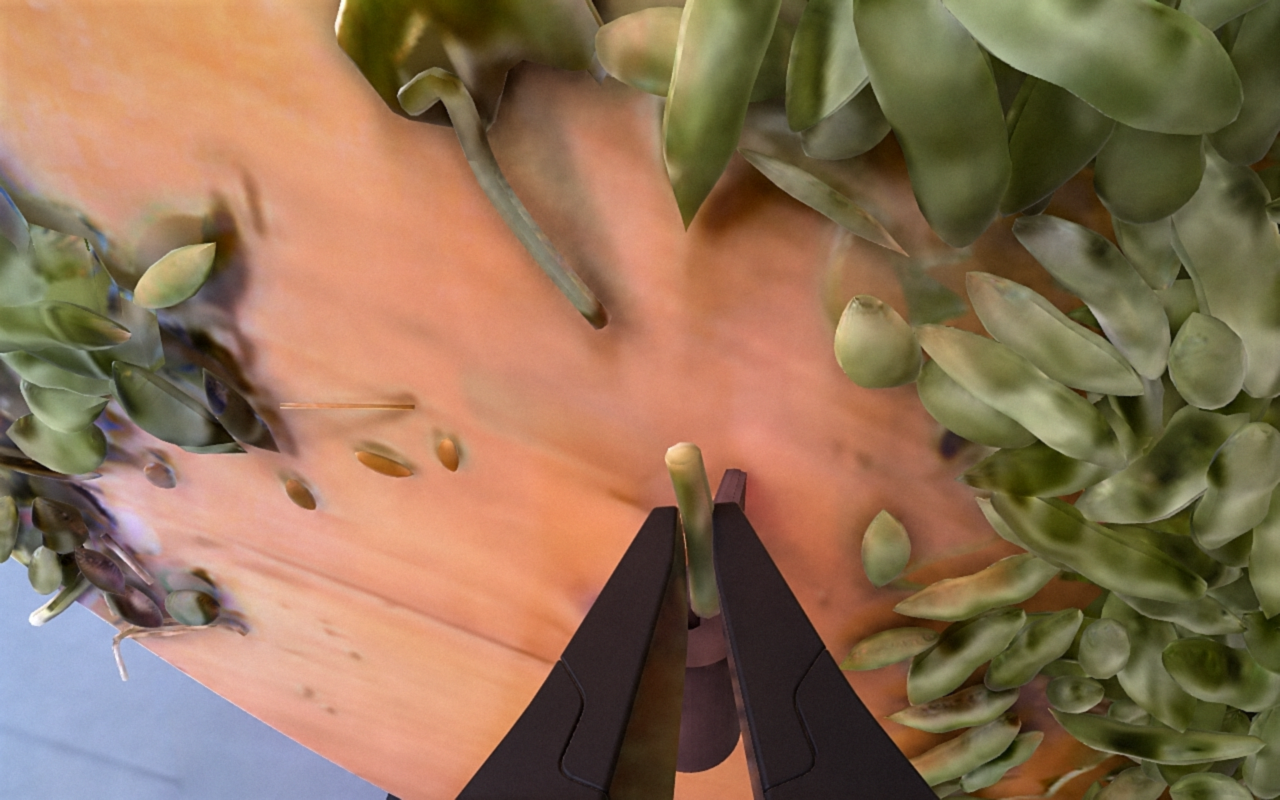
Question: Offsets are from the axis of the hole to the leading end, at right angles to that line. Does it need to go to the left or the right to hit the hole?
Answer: left
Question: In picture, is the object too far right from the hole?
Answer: Yes
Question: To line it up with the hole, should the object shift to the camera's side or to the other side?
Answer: the other side
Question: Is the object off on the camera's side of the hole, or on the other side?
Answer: the camera's side
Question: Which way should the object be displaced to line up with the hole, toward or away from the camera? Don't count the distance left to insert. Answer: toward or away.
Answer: away
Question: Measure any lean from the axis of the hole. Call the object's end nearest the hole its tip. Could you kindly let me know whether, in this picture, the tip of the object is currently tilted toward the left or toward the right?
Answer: The tip is tilted toward the right.
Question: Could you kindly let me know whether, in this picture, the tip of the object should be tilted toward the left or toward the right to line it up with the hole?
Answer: The tip should be tilted toward the left.
